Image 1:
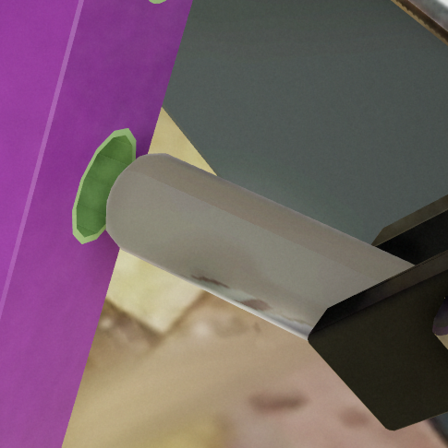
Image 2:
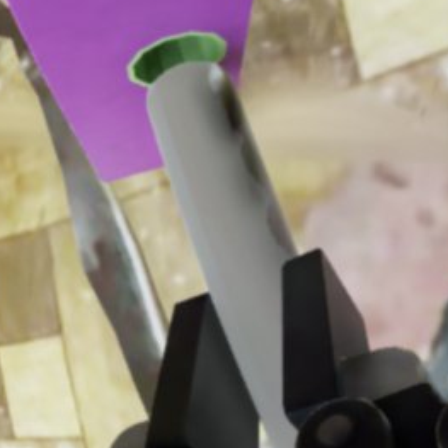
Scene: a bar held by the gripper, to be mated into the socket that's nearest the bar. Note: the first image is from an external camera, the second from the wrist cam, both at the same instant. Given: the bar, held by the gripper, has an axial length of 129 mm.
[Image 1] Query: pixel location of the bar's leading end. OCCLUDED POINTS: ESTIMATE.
(116, 188)
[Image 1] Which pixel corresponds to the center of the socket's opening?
(105, 186)
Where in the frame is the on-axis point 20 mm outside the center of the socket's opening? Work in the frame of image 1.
(198, 224)
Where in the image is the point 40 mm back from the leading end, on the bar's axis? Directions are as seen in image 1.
(308, 280)
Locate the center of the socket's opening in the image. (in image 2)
(177, 61)
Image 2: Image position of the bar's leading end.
(181, 69)
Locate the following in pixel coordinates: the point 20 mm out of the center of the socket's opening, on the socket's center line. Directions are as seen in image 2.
(203, 143)
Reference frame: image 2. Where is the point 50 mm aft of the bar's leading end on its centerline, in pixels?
(259, 290)
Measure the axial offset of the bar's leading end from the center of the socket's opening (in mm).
2.3 mm
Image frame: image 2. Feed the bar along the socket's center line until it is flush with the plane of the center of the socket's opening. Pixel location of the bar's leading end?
(178, 59)
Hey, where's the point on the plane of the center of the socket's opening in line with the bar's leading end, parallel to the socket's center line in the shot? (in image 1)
(106, 184)
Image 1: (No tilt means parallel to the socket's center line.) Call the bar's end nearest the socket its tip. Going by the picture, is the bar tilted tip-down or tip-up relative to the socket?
tip-up
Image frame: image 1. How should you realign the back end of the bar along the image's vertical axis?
Tilt it up
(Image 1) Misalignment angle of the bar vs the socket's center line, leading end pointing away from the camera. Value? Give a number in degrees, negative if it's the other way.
-2.4
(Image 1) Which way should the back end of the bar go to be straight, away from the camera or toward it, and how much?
Toward the camera, 2.4 degrees.
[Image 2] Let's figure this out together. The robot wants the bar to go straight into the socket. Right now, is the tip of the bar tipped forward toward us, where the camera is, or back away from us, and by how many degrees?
Forward toward us, 4.1 degrees.
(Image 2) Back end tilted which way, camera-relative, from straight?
Away from the camera.
